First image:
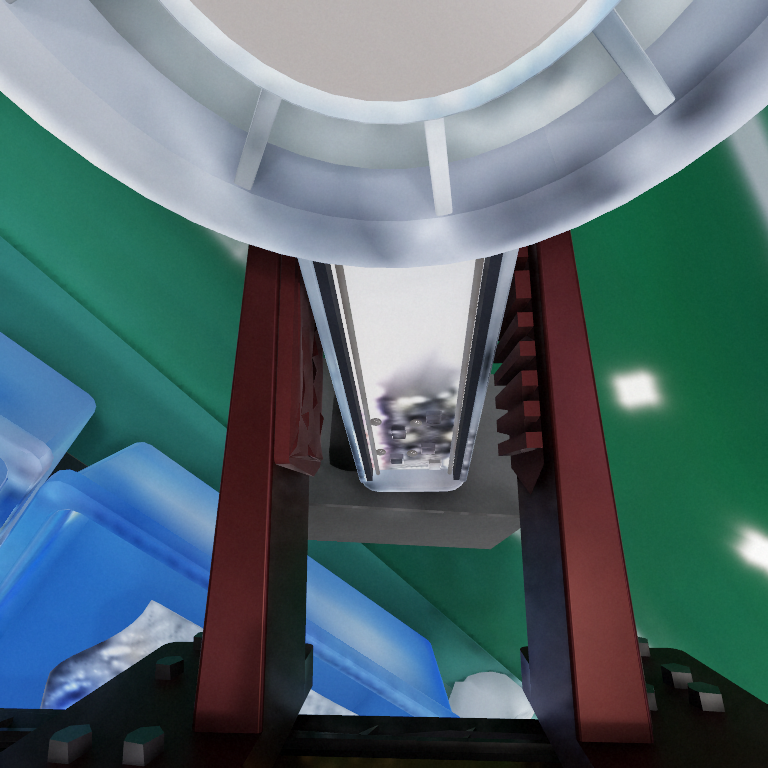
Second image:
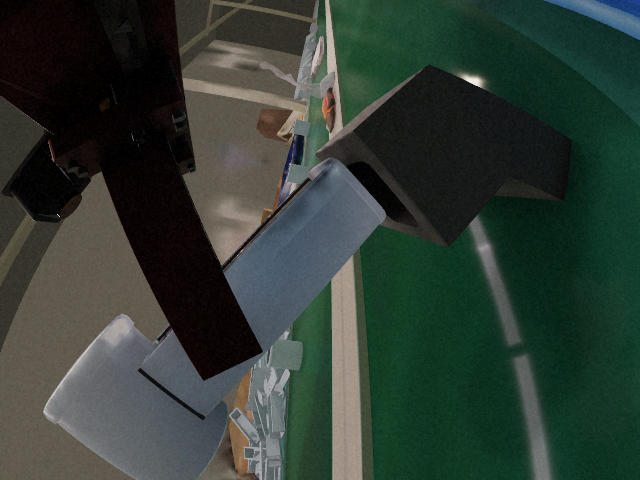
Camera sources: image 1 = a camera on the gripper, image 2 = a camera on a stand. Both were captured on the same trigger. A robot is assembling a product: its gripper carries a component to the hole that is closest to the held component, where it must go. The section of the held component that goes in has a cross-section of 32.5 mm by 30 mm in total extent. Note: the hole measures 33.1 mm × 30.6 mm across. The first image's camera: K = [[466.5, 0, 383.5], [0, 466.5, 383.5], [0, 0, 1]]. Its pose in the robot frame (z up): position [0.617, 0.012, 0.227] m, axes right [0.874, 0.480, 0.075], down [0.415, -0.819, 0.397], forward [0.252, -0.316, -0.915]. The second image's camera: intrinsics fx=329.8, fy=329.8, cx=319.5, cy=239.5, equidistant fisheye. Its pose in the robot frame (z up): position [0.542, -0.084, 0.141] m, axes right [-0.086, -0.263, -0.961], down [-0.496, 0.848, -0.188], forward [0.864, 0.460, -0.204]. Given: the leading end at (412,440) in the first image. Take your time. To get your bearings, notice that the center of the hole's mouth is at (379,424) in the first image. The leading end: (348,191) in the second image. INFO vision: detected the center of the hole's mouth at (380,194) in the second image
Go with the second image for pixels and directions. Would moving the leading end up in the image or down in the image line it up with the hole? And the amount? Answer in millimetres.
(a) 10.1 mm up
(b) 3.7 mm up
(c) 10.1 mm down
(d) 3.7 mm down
c
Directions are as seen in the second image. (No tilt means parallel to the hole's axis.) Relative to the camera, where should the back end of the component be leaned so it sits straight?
Away from the camera
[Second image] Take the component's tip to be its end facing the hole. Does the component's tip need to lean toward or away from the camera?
It needs to lean toward the camera.
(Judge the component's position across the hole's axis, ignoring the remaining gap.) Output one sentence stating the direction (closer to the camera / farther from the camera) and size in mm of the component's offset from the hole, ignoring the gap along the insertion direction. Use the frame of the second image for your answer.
The component is 6.7 mm farther from the camera.
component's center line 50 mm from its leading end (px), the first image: (409,332)
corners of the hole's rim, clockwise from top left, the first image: (335,376), (425,384), (429,476), (327,469)
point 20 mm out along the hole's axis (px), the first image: (389,391)
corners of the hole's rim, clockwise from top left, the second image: (343,165), (365,160), (423,229), (391,220)
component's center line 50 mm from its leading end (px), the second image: (263,282)
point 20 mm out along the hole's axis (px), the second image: (344,230)
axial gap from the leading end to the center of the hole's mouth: 7.2 mm
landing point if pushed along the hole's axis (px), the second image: (360,179)
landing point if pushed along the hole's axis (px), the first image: (407,450)
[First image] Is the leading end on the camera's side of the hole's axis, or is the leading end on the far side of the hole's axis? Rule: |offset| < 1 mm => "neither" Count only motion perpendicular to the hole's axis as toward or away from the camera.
camera's side
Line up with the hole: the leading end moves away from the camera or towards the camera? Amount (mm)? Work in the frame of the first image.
away, 5.2 mm
